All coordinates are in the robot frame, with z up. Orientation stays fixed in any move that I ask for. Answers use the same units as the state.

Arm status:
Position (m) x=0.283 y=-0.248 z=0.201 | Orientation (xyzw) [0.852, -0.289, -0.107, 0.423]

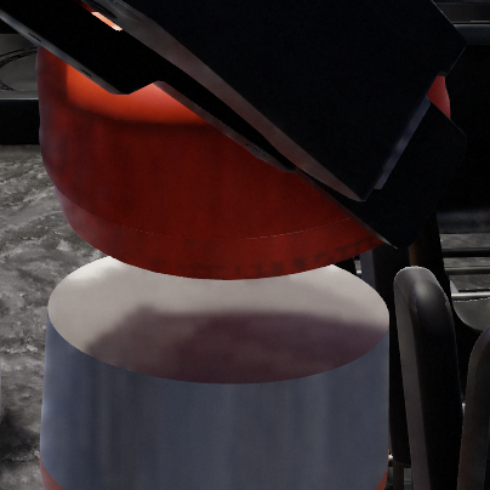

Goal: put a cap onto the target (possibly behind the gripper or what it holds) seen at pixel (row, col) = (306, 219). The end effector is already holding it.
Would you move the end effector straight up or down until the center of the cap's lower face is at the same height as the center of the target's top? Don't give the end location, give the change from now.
x=0.000 y=0.000 z=-0.028
